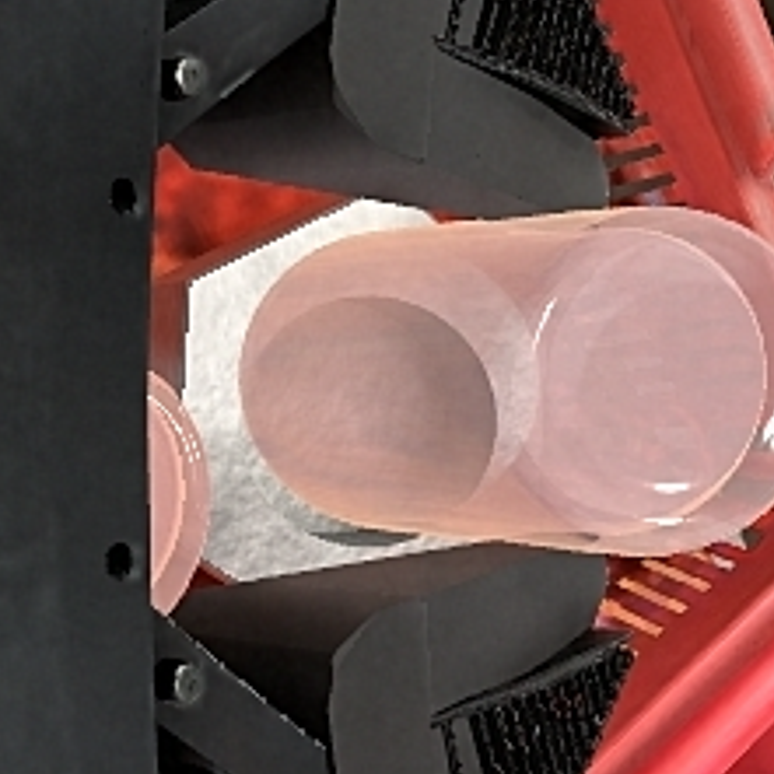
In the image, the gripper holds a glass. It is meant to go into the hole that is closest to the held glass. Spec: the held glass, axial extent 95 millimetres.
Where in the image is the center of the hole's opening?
(374, 422)
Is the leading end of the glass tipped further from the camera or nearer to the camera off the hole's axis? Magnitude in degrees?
further, 1.9°
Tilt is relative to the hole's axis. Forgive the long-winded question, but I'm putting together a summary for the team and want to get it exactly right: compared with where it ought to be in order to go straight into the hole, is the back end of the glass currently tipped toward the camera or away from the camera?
Toward
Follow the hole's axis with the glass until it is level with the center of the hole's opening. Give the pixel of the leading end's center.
(300, 374)
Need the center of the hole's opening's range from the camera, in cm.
30.4 cm
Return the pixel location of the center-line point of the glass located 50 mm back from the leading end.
(525, 384)
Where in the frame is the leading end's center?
(398, 379)
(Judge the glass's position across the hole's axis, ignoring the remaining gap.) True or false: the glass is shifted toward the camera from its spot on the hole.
True
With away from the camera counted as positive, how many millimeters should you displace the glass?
20.1 mm
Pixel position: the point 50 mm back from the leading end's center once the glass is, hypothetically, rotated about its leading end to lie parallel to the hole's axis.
(534, 387)
